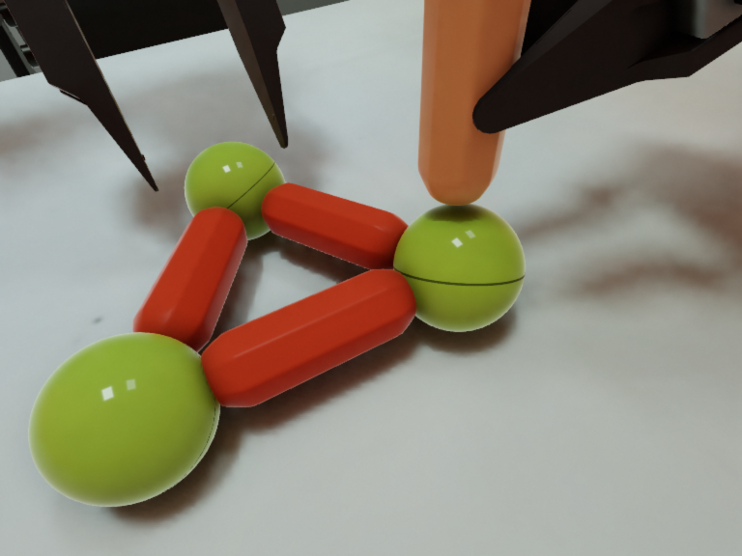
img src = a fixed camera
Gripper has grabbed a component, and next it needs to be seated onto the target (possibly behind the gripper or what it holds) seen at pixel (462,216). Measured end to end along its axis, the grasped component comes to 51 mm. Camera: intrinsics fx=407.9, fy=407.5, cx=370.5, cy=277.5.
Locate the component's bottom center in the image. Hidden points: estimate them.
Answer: [454, 192]

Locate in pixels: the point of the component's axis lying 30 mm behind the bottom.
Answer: [470, 60]

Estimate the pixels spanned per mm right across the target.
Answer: 4.2

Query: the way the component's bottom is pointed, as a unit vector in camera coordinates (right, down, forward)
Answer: [0.04, 0.72, 0.70]

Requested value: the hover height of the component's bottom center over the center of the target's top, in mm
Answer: 2.7 mm

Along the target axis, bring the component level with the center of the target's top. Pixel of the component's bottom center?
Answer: [454, 201]

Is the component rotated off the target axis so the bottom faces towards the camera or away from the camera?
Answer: Towards

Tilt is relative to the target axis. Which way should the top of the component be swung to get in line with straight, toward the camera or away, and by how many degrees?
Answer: Toward the camera, 2°

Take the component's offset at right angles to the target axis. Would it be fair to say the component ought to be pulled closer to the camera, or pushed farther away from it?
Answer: pulled

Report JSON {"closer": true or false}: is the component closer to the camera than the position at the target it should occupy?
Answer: {"closer": false}

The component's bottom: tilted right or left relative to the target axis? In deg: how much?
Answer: Left, 2 deg
